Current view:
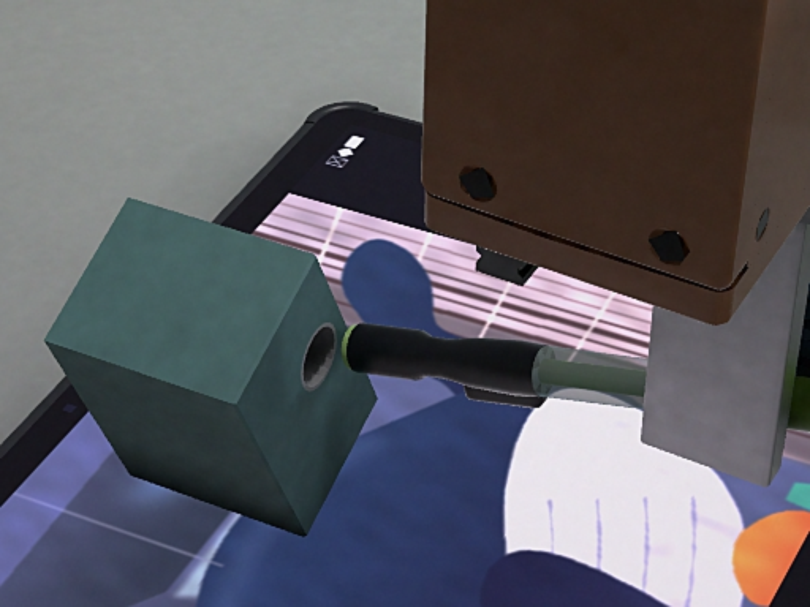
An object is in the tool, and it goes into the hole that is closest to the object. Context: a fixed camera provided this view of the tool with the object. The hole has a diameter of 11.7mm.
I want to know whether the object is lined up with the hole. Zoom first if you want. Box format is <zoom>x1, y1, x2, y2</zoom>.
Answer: <zoom>210, 210, 490, 490</zoom>
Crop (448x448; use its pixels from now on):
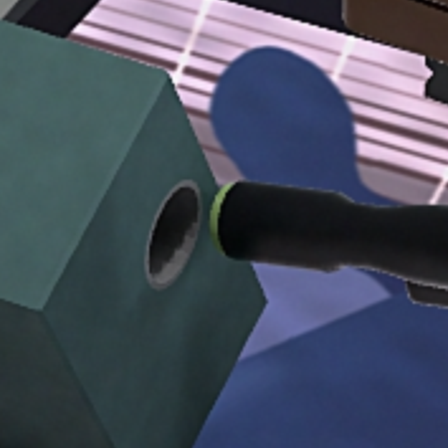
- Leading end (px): (228, 218)
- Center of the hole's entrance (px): (173, 234)
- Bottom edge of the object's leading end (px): (221, 258)
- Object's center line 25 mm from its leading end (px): (414, 242)
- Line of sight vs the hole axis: 66°
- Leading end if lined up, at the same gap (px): (202, 244)
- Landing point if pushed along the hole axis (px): (199, 209)
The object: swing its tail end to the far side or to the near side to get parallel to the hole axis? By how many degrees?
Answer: Far side, 9°
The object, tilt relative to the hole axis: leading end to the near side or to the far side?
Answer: Far side
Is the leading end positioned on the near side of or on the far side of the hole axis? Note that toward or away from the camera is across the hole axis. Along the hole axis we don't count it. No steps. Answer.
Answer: Far side
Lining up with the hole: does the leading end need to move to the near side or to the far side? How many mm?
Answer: Near side, 5.0 mm
